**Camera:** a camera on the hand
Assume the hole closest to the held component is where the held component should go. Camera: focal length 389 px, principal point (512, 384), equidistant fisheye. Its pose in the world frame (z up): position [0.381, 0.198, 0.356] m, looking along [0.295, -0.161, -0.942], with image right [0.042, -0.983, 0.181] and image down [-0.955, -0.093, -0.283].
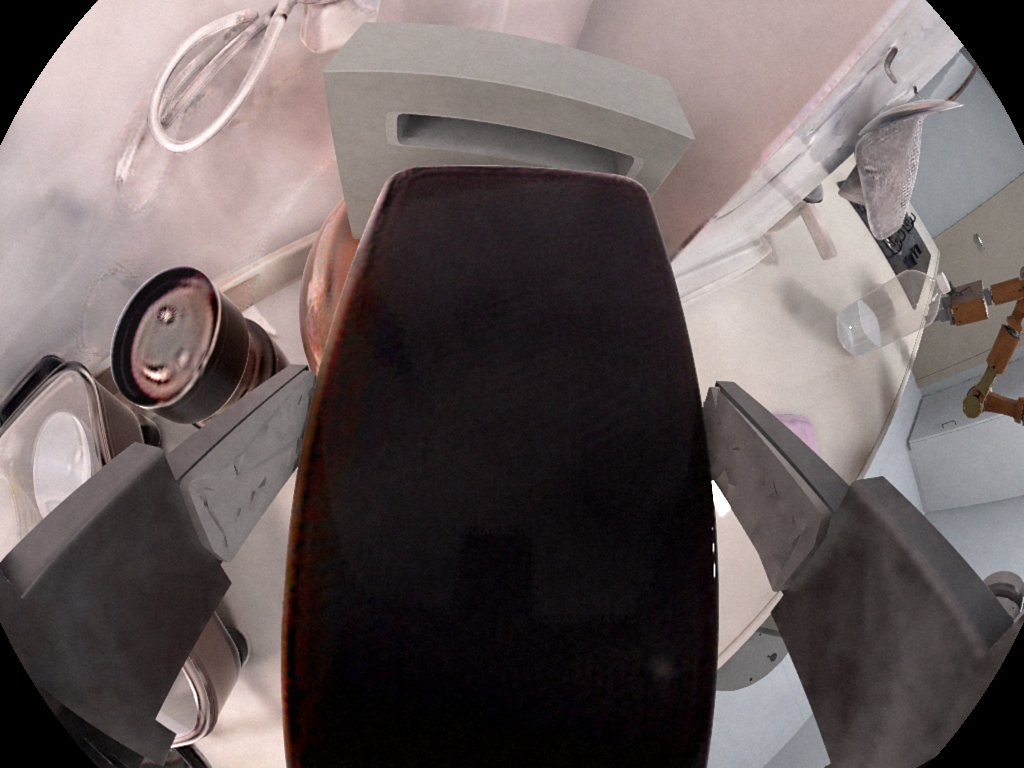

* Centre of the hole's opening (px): (517, 144)
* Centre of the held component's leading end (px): (516, 175)
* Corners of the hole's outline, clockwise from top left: (396, 112), (637, 157), (621, 183), (396, 144)
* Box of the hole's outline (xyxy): [396, 112, 637, 183]
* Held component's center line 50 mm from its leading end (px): (510, 303)
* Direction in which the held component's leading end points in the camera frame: [0.03, -0.90, 0.43]
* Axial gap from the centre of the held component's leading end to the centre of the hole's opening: 19.6 mm
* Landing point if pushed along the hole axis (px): (518, 138)
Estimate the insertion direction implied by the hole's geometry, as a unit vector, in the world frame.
[1.00, 0.00, 0.00]
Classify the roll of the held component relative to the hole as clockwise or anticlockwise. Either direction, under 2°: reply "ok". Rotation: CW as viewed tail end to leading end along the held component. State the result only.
Anticlockwise
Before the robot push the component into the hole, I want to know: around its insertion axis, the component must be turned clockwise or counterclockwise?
Clockwise
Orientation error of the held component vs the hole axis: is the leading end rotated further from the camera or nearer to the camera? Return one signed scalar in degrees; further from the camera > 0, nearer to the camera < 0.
8.5
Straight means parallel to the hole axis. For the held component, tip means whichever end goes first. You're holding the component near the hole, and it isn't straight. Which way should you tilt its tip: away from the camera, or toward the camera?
toward
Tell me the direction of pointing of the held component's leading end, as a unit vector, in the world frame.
[0.99, -0.02, -0.15]
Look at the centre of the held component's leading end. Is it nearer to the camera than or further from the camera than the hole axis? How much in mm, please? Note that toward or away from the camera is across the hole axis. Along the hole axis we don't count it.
Nearer, 2.6 mm
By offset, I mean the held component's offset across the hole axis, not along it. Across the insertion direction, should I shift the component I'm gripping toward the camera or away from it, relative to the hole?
I should shift it away from the camera.
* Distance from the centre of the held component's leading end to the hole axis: 2.6 mm
